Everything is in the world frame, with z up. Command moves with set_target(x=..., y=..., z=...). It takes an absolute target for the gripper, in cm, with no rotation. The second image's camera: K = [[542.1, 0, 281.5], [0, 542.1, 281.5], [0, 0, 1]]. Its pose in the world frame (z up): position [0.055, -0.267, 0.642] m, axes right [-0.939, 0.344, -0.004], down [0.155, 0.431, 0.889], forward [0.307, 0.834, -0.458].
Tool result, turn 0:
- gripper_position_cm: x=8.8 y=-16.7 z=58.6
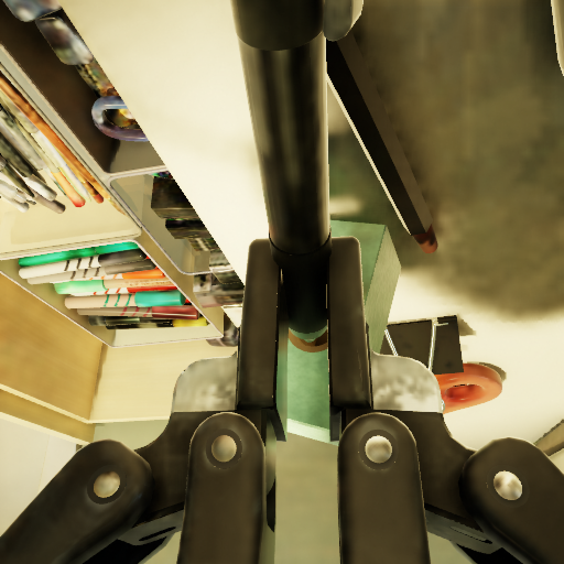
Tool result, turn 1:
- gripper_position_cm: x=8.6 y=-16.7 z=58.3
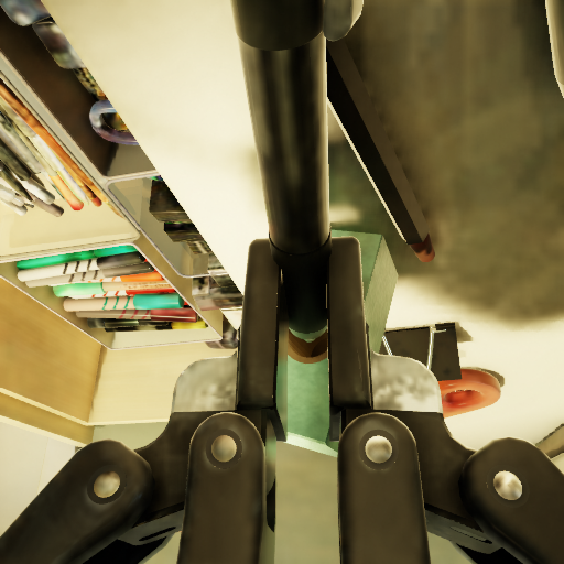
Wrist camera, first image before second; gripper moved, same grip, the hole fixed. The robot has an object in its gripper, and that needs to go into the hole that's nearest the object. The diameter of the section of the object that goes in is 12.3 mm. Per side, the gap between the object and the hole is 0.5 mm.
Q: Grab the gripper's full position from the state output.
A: x=8.6 y=-16.7 z=58.3
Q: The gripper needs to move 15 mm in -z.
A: set_target(x=8.6, y=-16.7, z=56.8)
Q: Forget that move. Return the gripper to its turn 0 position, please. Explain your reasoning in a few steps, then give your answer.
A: Now at x=8.6 y=-16.7 z=58.3
Move by x=0.2 y=0.0 z=0.3
x: 8.6 + 0.2 = 8.8
y: -16.7 + 0.0 = -16.7
z: 58.3 + 0.3 = 58.6
Final answer: set_target(x=8.8, y=-16.7, z=58.6)
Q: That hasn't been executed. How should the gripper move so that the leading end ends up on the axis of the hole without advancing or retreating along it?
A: set_target(x=8.6, y=-16.7, z=58.1)
